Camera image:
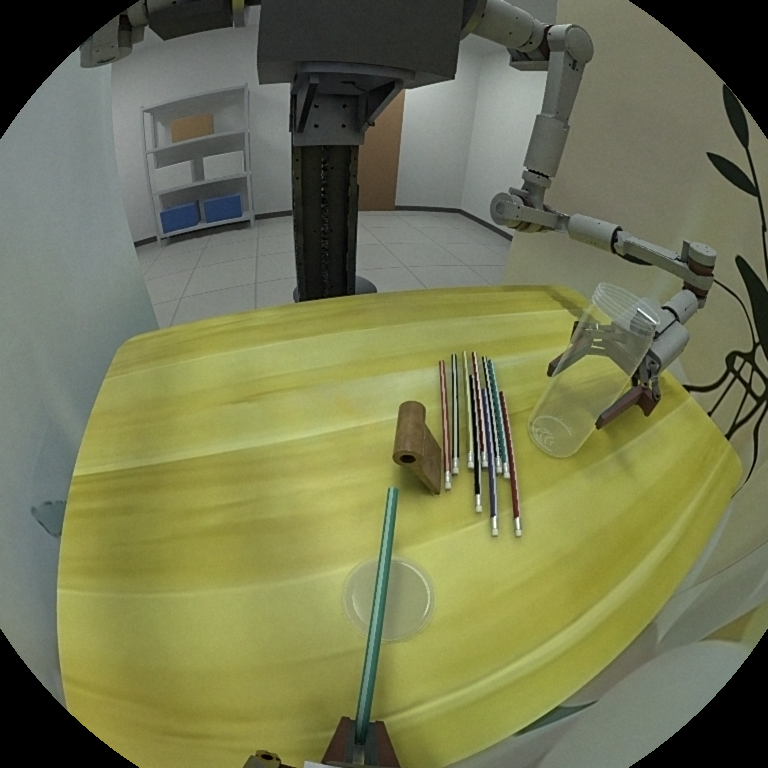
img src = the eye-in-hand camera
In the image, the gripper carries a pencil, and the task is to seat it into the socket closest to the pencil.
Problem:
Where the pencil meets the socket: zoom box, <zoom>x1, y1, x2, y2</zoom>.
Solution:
<zoom>300, 400, 450, 550</zoom>
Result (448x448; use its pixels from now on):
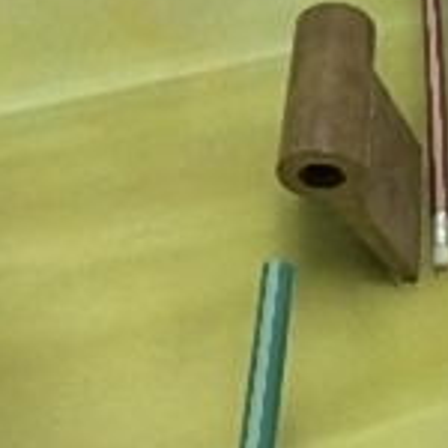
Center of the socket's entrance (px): (321, 176)
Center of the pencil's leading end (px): (278, 267)
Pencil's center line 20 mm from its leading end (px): (269, 345)
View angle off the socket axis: 57°
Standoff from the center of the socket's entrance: 31.9 mm
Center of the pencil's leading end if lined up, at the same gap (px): (309, 287)
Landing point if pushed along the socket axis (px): (293, 154)

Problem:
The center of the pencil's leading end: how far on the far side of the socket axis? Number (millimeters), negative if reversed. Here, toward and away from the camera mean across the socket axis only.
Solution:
-8.5

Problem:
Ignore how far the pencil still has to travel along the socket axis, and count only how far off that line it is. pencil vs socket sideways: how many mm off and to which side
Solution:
7.7 mm, left

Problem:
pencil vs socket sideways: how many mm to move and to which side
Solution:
7.7 mm, right
